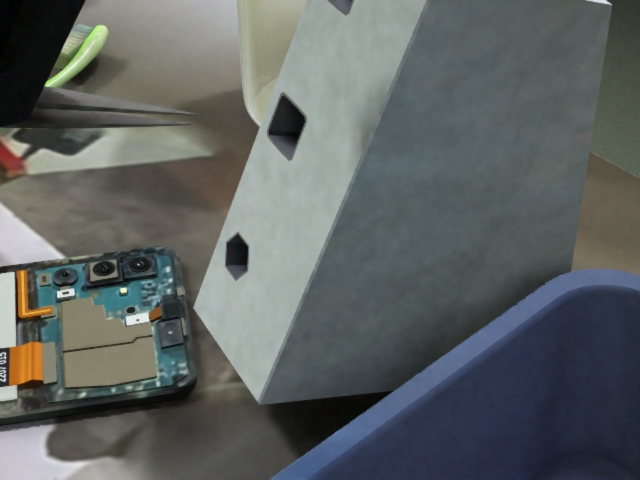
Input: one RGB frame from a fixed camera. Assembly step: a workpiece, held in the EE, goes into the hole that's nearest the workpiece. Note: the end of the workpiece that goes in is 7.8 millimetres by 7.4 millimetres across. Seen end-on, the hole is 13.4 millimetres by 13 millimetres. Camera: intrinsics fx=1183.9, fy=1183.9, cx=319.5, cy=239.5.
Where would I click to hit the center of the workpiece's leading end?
(192, 119)

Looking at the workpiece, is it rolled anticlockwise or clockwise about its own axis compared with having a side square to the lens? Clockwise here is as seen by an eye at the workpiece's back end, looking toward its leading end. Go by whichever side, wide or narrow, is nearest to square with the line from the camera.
clockwise

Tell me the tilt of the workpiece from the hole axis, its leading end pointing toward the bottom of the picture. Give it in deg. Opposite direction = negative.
0.7

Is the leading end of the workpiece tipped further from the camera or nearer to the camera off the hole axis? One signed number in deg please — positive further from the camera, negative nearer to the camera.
2.6

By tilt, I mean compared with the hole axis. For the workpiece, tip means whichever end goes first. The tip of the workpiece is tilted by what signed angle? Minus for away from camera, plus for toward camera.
-2.6°

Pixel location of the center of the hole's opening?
(286, 126)

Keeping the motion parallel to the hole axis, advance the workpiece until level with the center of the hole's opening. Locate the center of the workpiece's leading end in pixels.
(291, 125)

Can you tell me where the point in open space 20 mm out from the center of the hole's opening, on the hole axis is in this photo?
(223, 122)

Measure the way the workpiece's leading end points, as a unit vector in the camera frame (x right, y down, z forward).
[0.77, 0.00, 0.63]

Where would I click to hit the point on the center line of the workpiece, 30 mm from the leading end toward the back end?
(86, 110)

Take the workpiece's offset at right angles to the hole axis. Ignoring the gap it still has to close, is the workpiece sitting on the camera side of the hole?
Yes

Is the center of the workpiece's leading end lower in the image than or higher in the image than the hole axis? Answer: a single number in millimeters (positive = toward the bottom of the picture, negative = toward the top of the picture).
-0.3

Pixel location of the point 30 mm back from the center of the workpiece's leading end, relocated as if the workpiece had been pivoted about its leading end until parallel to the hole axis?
(83, 112)

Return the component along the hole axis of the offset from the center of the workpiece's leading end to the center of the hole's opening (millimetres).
30.6 mm

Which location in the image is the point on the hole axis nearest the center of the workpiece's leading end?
(187, 120)
